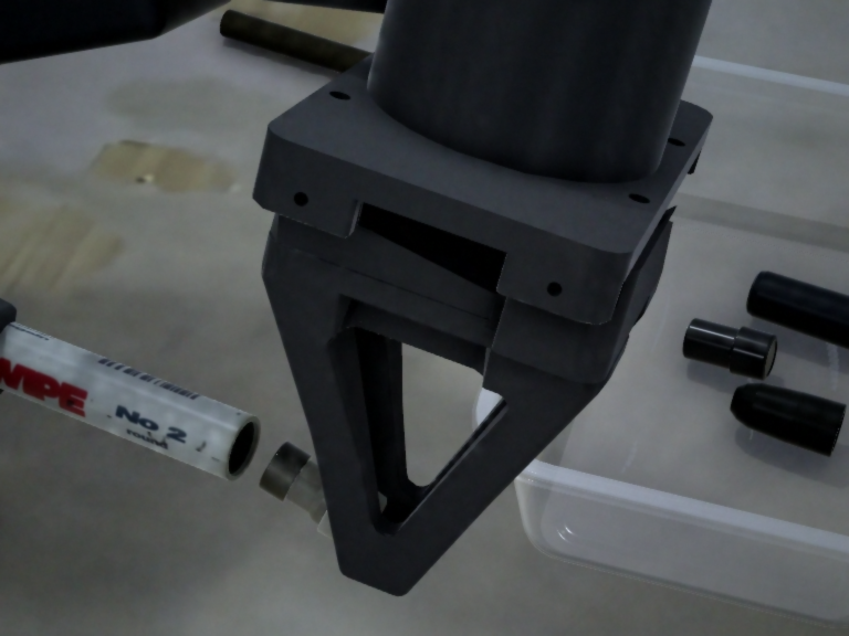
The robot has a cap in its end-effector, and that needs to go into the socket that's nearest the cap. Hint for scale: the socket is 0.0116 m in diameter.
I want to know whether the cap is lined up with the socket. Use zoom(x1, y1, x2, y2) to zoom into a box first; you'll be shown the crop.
zoom(220, 350, 380, 510)
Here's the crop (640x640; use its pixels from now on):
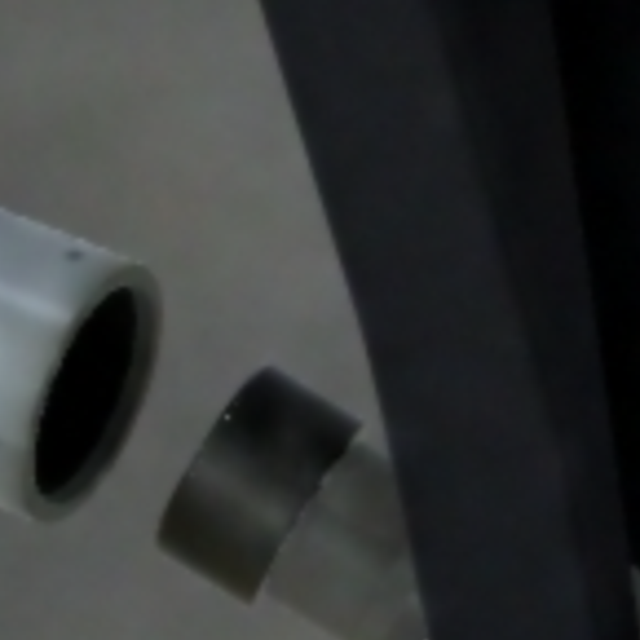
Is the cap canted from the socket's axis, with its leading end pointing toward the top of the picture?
Yes
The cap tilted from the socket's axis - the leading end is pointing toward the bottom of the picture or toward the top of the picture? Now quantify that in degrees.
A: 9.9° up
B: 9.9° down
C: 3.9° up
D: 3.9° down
A
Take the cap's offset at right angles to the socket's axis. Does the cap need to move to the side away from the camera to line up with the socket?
No
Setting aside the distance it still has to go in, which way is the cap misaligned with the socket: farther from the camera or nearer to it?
Farther
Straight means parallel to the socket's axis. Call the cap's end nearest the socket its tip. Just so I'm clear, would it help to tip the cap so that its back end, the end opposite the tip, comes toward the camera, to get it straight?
Yes
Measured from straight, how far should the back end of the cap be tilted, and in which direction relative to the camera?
13.6°, toward the camera
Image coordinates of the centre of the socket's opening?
(95, 394)
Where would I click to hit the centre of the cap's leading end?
(209, 454)
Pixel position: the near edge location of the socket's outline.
(54, 378)
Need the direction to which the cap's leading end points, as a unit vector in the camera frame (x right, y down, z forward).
[-0.85, -0.51, 0.09]
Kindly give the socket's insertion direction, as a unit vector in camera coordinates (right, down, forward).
[-0.90, -0.32, 0.31]
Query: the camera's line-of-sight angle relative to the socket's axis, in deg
68.5°
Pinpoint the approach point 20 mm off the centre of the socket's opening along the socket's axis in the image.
(432, 528)
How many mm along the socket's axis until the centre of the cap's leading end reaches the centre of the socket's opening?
6.0 mm
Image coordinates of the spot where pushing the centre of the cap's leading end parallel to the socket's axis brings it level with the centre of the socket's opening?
(110, 415)
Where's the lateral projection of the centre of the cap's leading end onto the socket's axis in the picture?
(194, 434)
